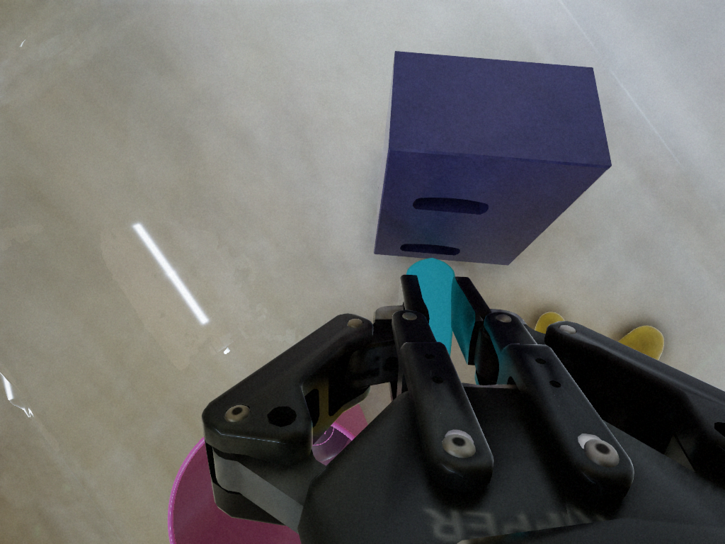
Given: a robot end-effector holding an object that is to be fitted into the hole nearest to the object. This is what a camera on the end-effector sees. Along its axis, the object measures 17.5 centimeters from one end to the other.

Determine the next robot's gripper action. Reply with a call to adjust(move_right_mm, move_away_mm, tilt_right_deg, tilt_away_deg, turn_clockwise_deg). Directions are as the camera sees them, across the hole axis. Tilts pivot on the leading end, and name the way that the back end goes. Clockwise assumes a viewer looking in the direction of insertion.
adjust(-0.3, -3.8, 0, -13, 0)
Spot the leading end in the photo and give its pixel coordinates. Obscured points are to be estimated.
[430, 258]
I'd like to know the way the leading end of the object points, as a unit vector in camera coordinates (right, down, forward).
[0.04, -0.99, 0.15]
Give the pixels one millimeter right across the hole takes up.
2.3
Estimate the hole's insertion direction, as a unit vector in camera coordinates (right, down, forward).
[0.08, -0.93, 0.36]
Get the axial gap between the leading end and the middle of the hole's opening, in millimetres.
3.1 mm
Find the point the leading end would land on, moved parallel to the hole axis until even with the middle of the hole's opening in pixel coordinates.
[431, 252]
